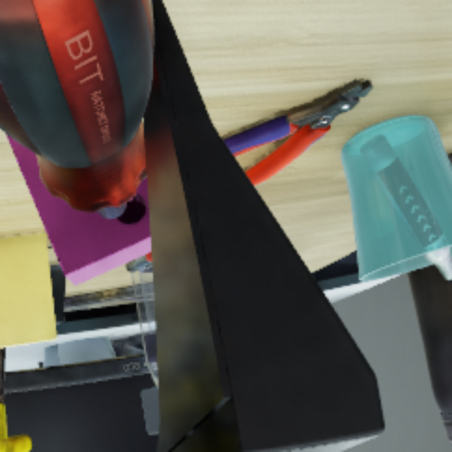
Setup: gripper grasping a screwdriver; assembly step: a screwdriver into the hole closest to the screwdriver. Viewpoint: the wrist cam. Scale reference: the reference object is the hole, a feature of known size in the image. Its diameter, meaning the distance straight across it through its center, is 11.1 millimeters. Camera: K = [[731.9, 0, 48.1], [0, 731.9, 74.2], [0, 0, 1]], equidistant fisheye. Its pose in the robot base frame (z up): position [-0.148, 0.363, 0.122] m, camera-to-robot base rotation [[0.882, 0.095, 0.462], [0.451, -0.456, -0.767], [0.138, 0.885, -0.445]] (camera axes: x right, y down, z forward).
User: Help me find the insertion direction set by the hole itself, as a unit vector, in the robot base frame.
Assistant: [0.62, -0.79, 0.00]

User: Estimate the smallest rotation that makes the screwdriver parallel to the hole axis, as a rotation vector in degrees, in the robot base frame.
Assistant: [-2, -1, 2]

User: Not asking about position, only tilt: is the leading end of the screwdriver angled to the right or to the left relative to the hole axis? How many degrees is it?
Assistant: 1° left

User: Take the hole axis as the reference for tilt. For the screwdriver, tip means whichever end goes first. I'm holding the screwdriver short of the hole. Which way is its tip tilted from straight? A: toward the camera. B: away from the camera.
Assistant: B

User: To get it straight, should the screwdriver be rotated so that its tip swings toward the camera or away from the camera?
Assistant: Toward the camera

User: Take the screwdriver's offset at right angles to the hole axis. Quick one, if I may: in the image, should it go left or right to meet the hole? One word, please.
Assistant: right

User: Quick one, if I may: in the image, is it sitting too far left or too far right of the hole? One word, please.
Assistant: left

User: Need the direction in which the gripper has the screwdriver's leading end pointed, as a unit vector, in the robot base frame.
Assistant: [0.59, -0.80, -0.04]
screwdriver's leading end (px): [110, 203]
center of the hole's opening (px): [129, 207]
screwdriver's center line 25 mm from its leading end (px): [103, 183]
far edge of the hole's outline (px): [123, 192]
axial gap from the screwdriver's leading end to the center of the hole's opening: 15 mm
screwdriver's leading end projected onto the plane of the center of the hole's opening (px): [115, 214]
